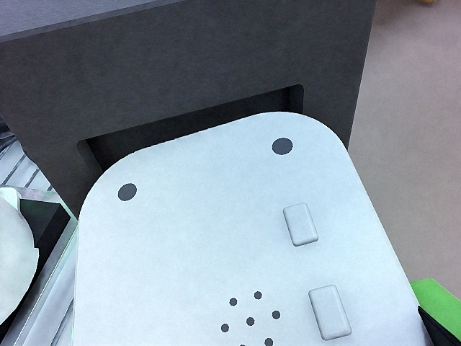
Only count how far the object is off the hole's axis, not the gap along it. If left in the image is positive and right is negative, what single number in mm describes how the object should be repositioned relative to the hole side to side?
+3 mm
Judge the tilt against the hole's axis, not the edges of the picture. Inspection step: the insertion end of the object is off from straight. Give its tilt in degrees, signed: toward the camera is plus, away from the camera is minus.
5°
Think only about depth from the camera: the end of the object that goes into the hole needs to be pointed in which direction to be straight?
Away from the camera
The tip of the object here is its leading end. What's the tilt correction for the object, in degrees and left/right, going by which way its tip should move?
6° left
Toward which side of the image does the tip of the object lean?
Right
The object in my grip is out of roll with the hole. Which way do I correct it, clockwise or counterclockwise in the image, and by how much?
Clockwise, by 9°.
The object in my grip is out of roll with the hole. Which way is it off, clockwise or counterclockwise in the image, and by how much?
Counterclockwise, by 9°.
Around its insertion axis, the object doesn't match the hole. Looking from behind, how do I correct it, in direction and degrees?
Clockwise by 9°
